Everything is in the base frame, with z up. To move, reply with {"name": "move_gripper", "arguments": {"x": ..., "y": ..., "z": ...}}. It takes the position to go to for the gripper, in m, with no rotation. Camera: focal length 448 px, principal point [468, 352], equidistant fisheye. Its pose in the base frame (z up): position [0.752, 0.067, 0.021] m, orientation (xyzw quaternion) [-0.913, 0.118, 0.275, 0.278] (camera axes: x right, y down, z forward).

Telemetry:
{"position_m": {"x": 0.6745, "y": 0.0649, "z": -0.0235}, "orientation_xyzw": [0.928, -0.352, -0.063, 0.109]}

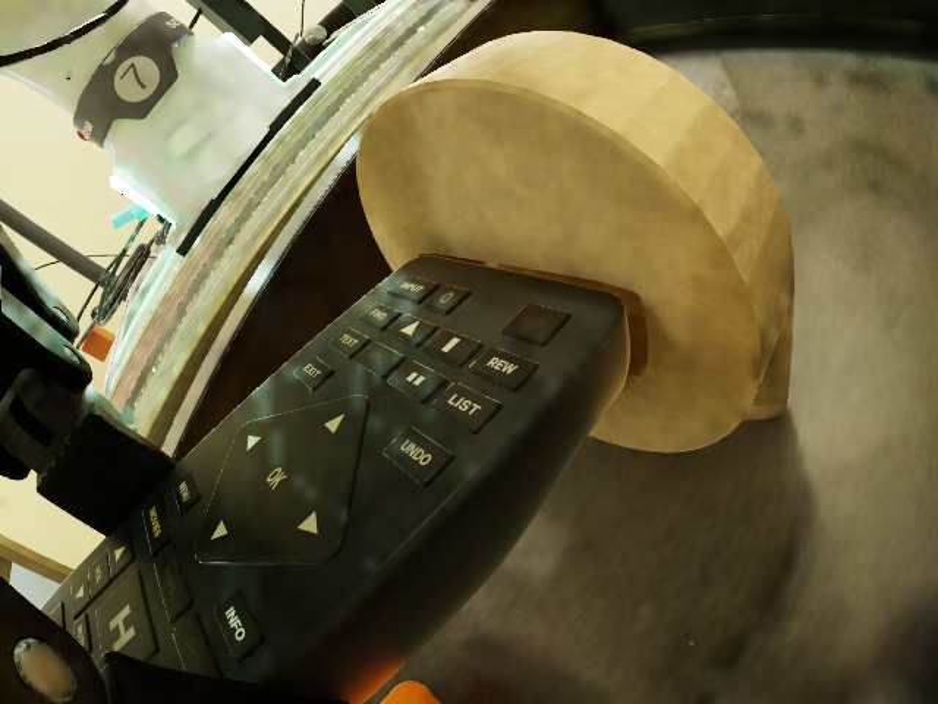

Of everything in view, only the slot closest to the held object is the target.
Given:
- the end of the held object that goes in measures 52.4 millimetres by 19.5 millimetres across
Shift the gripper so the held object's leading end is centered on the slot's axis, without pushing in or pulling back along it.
{"name": "move_gripper", "arguments": {"x": 0.6731, "y": 0.0653, "z": -0.0256}}
